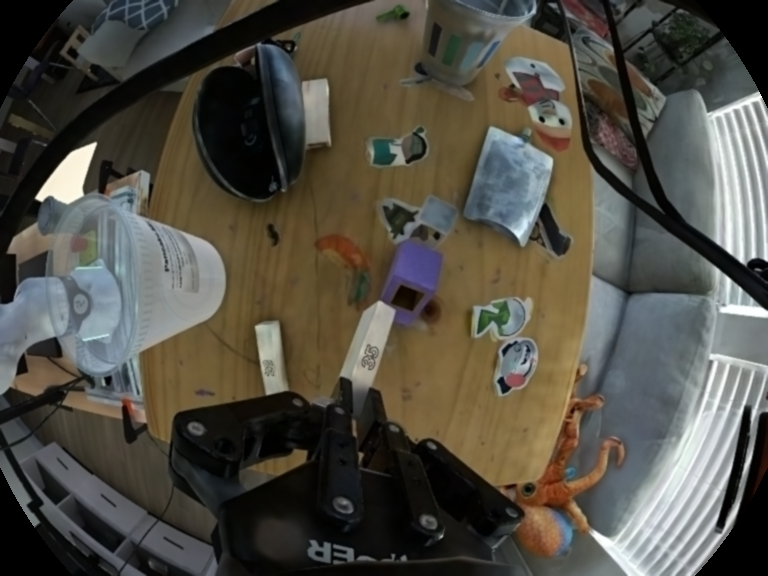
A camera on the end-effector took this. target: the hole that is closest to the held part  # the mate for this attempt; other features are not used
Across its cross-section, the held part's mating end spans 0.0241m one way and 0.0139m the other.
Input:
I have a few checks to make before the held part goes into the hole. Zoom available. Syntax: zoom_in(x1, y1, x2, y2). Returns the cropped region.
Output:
zoom_in(290, 230, 470, 410)
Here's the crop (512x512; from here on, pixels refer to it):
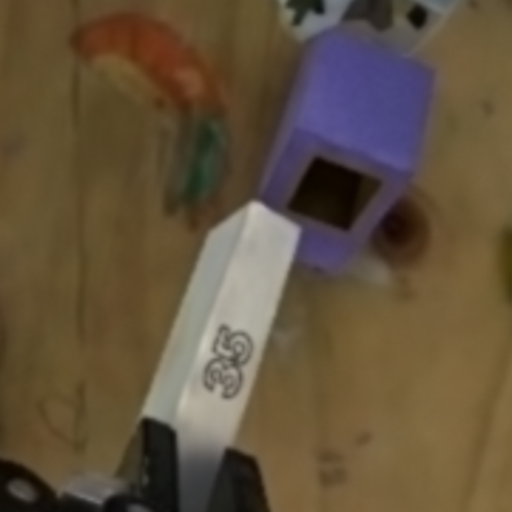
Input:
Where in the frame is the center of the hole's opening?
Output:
(332, 196)
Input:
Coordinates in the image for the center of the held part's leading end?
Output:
(254, 229)
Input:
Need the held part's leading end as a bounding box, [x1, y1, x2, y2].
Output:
[208, 198, 303, 255]
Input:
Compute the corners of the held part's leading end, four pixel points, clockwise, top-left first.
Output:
(208, 230), (252, 198), (303, 226), (255, 255)
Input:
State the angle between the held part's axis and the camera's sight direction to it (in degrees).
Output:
62°
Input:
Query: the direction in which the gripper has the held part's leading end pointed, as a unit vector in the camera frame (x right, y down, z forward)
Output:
[0.28, -0.80, 0.53]
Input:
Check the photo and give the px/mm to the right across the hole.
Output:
4.0
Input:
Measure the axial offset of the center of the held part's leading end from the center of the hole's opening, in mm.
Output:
15.6 mm
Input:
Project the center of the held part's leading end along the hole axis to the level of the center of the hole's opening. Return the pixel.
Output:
(271, 176)
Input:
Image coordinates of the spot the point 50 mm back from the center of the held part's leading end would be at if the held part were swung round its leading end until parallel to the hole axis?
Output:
(190, 424)
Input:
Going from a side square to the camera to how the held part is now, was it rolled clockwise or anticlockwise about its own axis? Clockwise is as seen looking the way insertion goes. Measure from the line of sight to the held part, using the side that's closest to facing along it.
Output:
clockwise
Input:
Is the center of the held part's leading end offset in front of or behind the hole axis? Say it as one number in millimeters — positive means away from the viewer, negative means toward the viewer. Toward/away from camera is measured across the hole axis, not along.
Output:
-0.7
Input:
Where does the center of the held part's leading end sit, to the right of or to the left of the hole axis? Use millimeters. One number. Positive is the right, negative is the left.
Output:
-16.0
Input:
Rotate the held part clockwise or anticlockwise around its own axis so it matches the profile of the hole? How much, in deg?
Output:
anticlockwise, 16°
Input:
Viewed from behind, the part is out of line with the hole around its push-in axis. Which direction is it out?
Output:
Clockwise
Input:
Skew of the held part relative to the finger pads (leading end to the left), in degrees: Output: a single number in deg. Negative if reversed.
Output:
0
